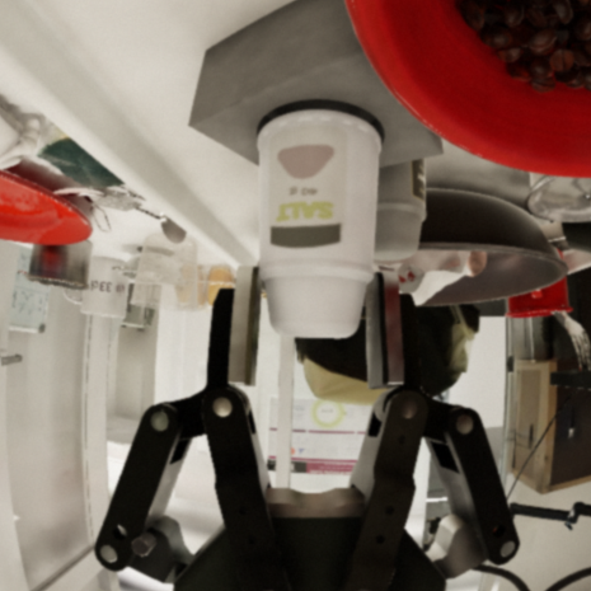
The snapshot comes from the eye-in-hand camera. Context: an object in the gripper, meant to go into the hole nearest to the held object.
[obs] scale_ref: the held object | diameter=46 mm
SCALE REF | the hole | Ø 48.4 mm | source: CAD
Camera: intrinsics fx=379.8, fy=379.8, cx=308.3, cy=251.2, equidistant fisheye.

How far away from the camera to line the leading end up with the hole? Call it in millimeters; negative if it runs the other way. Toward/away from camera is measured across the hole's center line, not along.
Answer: 0

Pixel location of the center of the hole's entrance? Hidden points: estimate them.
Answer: (320, 137)

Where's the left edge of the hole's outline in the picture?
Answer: (257, 136)

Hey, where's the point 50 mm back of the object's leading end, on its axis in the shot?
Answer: (315, 275)

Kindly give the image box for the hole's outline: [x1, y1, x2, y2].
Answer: [256, 99, 384, 166]

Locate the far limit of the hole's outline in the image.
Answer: (319, 166)

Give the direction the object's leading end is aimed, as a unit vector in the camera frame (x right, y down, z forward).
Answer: [0.03, -0.97, 0.23]

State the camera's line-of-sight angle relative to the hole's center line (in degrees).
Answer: 58 deg

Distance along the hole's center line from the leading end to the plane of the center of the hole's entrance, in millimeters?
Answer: 3 mm

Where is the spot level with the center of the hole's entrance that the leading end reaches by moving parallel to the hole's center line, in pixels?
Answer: (319, 137)

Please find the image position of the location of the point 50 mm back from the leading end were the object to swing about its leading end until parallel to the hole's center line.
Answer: (315, 275)
